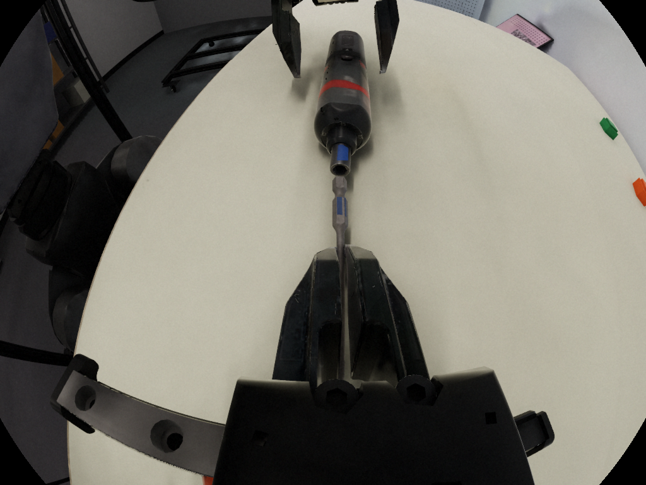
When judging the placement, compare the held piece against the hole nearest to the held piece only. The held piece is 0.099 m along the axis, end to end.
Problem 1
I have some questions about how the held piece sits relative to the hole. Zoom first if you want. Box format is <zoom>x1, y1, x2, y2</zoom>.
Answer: <zoom>300, 140, 400, 240</zoom>
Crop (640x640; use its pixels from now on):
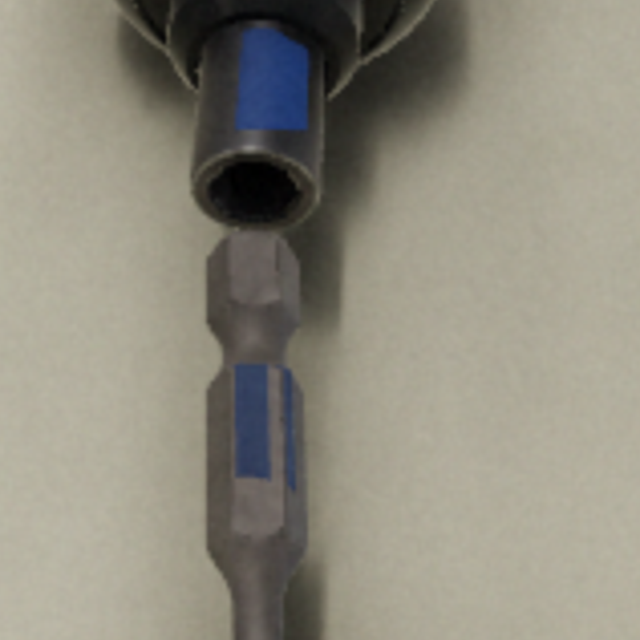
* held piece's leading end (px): (251, 249)
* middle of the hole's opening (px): (255, 193)
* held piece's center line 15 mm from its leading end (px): (255, 419)
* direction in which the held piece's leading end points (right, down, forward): [0.02, -0.93, 0.37]
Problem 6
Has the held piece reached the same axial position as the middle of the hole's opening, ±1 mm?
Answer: no
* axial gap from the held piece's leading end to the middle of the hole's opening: 6 mm
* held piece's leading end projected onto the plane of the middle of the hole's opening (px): (255, 188)
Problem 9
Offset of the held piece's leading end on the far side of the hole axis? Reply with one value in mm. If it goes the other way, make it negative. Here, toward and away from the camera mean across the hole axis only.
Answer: -1
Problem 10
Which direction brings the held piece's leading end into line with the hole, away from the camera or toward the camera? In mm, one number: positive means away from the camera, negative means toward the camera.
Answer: 1
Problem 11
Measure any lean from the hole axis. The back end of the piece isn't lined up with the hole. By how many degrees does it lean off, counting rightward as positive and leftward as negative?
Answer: +4°
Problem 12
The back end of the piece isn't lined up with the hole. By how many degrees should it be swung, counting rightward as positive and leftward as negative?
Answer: -4°
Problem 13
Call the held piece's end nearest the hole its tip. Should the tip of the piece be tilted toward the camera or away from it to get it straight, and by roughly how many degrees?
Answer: Away from the camera, 3°
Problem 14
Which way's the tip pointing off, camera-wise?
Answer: Toward the camera.
